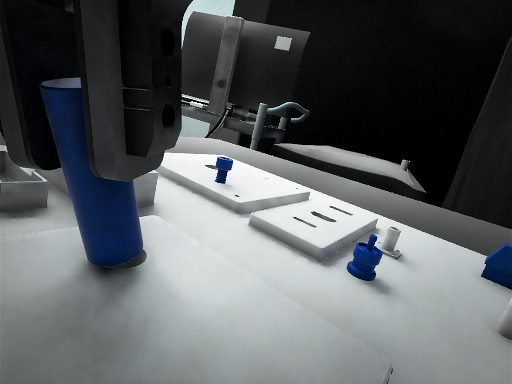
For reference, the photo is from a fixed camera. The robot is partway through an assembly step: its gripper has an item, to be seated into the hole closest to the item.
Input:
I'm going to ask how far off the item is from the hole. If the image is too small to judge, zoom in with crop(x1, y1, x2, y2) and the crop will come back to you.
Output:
crop(20, 160, 180, 320)
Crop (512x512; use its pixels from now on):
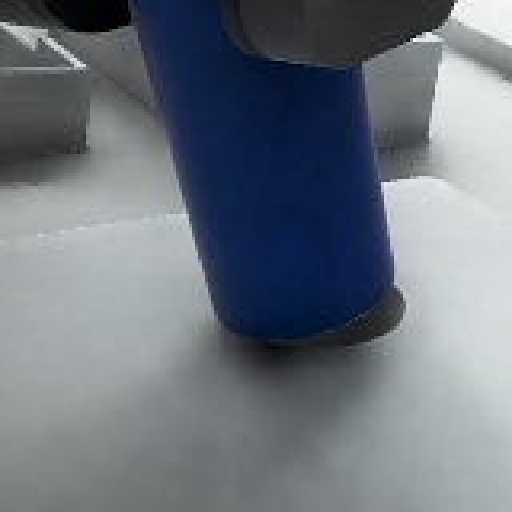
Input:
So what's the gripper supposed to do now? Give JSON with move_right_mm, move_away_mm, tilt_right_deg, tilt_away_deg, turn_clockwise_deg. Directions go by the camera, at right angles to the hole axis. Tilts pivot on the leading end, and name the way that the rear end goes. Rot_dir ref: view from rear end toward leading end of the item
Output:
{"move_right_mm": 1.1, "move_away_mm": 3.4, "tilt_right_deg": 15, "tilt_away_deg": 9, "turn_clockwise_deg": 0}
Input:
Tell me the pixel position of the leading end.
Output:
[307, 287]
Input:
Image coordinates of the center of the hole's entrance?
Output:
[318, 301]
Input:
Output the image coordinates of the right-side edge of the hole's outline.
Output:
[406, 305]
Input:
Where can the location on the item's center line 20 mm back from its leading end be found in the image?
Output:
[267, 104]
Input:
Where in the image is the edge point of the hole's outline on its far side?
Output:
[323, 262]
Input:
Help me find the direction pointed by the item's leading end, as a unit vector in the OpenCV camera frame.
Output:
[-0.04, 0.88, 0.47]
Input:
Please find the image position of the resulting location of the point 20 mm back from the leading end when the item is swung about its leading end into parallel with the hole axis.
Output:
[335, 92]
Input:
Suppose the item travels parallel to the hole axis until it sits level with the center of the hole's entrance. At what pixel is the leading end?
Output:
[303, 318]
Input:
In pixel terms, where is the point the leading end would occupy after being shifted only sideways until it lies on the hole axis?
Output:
[322, 271]
